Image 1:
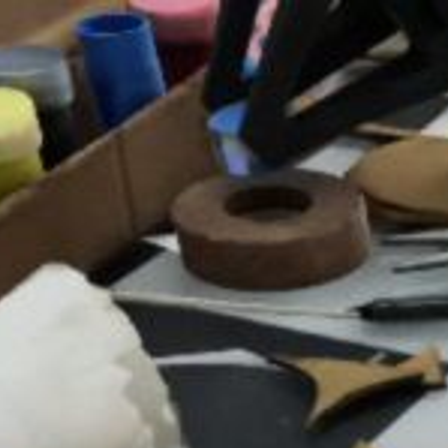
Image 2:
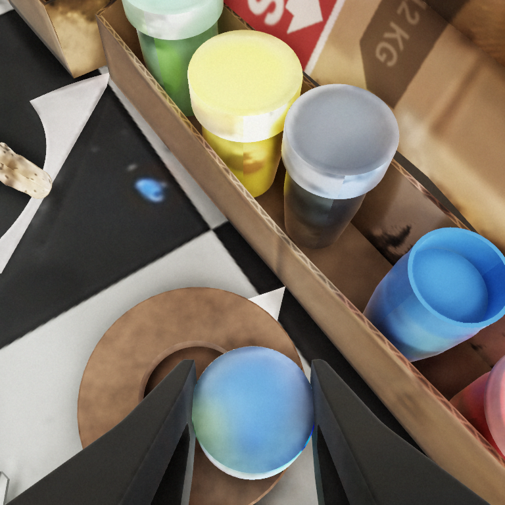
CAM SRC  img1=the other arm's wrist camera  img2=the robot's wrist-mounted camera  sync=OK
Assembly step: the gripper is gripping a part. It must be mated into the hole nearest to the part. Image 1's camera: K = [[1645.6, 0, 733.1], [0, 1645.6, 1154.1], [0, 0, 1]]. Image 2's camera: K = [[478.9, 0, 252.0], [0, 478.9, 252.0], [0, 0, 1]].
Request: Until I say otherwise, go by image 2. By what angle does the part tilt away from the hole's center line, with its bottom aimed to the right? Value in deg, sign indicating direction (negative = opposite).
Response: 0

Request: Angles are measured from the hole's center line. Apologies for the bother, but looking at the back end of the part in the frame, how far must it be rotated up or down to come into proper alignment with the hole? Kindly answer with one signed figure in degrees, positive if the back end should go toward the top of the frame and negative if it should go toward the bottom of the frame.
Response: -6°

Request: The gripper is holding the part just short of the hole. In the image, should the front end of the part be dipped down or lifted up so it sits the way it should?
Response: up

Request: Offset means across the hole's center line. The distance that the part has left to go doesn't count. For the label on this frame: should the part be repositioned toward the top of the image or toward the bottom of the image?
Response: Top

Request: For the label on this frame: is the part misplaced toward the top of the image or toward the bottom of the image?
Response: Bottom

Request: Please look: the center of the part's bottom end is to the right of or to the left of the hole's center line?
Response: Right

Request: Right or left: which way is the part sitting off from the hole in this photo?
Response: right

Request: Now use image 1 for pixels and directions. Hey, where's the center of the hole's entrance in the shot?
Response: [268, 203]

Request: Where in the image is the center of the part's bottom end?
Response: [261, 156]

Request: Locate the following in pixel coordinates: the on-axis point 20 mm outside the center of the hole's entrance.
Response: [255, 134]

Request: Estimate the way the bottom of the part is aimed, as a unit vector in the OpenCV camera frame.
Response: [0.07, 0.60, 0.80]

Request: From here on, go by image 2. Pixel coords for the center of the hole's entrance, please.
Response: [193, 394]

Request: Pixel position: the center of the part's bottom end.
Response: [252, 416]

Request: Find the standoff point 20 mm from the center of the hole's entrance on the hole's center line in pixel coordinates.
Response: [185, 382]

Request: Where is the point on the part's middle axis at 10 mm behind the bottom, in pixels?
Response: [253, 407]

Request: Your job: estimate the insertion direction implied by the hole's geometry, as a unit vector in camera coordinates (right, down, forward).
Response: [-0.02, 0.41, 0.91]

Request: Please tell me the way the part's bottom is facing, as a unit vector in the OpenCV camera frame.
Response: [-0.03, 0.50, 0.87]

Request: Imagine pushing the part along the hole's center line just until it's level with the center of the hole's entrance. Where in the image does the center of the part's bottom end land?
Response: [251, 419]

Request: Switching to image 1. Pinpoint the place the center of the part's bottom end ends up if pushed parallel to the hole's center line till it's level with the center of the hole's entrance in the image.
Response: [266, 183]
